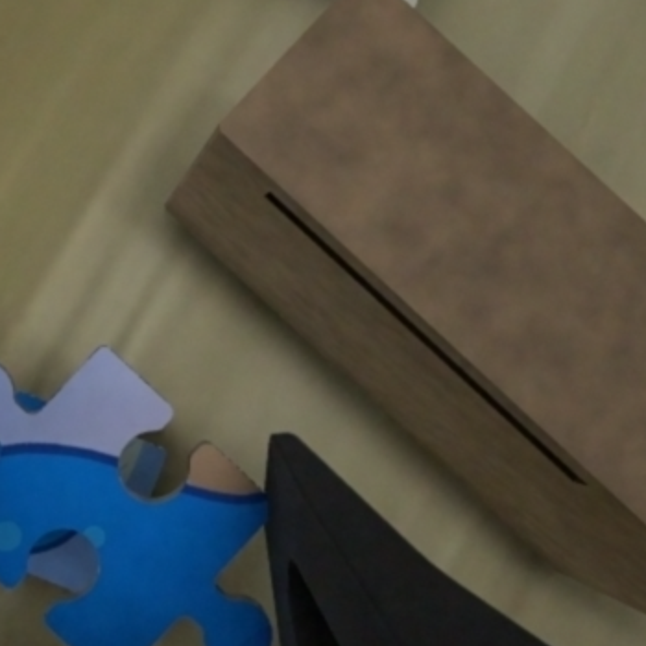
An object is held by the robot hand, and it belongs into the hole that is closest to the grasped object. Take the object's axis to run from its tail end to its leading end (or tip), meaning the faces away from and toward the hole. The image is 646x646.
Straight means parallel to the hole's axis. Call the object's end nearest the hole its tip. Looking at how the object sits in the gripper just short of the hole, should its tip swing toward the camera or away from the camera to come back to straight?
Its tip should swing 5° away from the camera.
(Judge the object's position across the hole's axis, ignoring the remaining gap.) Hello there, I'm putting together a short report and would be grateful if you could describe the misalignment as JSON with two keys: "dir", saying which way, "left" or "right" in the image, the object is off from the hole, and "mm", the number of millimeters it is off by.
{"dir": "left", "mm": 14.5}
